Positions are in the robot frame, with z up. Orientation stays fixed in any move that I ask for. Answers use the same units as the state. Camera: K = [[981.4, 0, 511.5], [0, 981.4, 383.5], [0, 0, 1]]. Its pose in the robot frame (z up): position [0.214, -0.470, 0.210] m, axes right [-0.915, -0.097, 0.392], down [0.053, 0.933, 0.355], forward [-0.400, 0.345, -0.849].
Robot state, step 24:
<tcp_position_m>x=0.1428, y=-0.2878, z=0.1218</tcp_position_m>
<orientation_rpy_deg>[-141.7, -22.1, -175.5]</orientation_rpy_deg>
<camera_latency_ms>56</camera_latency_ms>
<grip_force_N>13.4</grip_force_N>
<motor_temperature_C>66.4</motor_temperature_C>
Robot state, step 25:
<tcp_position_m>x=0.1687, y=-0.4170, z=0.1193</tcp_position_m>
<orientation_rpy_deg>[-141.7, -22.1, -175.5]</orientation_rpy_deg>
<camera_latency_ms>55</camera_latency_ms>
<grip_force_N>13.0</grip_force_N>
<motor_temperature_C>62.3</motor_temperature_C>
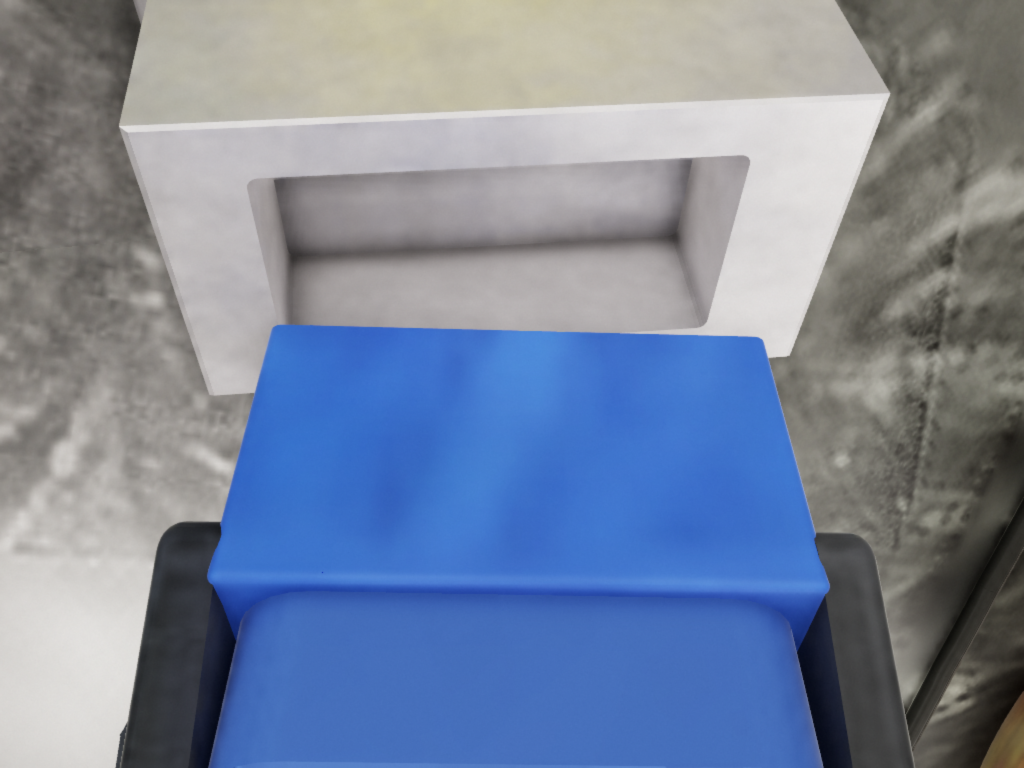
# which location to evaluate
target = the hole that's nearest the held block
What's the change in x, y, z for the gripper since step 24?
x=0.0259, y=-0.1292, z=-0.0025
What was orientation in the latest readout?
[-141.7, -22.1, -175.5]
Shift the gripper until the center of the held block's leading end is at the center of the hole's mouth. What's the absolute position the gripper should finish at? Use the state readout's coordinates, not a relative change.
x=0.1680, y=-0.4357, z=0.1084
